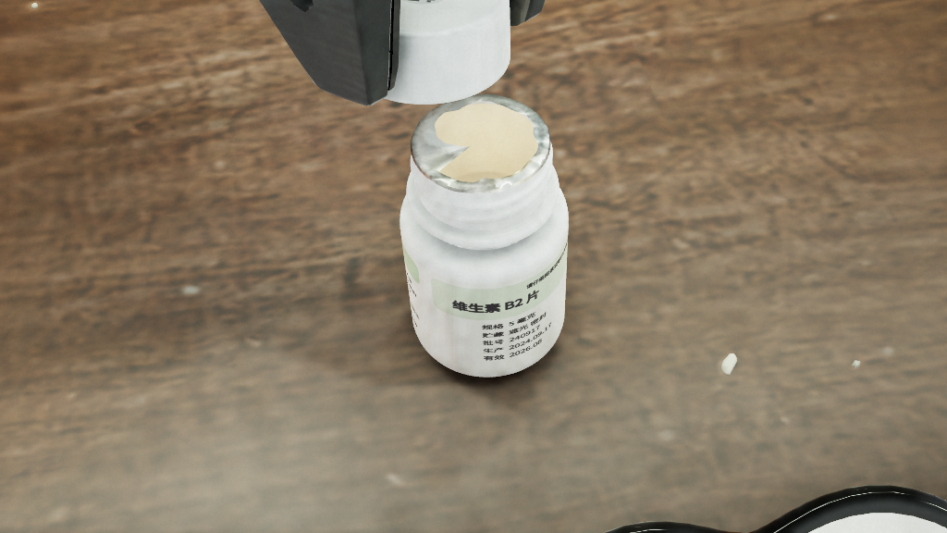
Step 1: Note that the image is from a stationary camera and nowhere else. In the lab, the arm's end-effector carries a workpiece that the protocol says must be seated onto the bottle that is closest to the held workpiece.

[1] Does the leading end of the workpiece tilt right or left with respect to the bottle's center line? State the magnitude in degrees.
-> left, 2°

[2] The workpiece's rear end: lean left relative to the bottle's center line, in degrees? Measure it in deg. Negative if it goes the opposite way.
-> -2

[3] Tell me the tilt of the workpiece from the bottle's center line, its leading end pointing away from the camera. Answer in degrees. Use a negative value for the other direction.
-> -7

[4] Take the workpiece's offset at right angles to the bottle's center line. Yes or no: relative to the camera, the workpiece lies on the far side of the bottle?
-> Yes

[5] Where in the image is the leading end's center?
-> (427, 57)

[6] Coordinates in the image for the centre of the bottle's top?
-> (480, 140)

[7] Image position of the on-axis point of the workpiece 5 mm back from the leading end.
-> (426, 29)

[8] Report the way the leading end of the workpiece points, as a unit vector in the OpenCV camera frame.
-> [0.01, 0.72, 0.69]

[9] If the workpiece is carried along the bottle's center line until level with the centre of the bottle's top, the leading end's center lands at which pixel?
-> (433, 114)

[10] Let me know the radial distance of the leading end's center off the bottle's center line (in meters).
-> 0.0100 m
